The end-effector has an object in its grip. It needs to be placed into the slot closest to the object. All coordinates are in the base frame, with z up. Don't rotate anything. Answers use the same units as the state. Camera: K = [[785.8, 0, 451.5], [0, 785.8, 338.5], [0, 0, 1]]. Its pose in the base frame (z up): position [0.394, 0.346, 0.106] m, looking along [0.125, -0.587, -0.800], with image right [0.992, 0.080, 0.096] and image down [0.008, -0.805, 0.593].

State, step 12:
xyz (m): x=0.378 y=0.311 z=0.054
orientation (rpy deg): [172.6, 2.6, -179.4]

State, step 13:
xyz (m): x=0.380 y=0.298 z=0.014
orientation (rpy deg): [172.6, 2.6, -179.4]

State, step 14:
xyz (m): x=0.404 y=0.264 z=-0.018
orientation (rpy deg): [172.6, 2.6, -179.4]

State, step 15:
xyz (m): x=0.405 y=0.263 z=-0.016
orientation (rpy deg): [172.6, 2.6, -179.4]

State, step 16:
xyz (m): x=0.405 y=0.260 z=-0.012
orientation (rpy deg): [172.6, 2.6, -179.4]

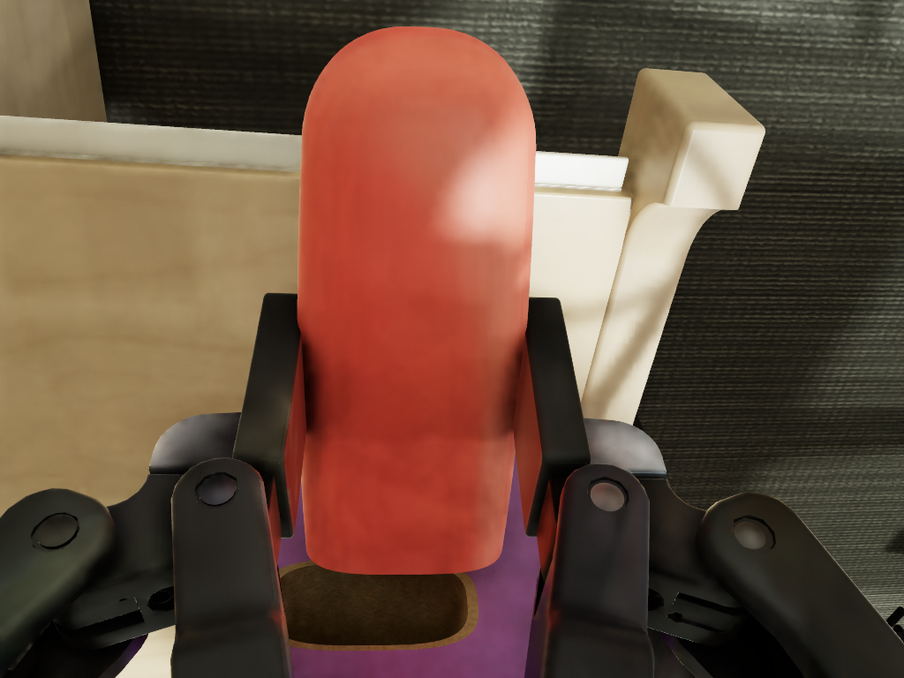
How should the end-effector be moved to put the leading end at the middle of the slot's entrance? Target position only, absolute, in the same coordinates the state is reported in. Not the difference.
x=0.398 y=0.244 z=-0.007

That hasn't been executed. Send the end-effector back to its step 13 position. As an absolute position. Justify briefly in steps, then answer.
Now at x=0.405 y=0.260 z=-0.012
Move by x=-0.025 y=0.038 z=0.026
x: 0.405 - 0.025 = 0.380
y: 0.260 + 0.038 = 0.298
z: -0.012 + 0.026 = 0.014
Answer: x=0.380 y=0.298 z=0.014
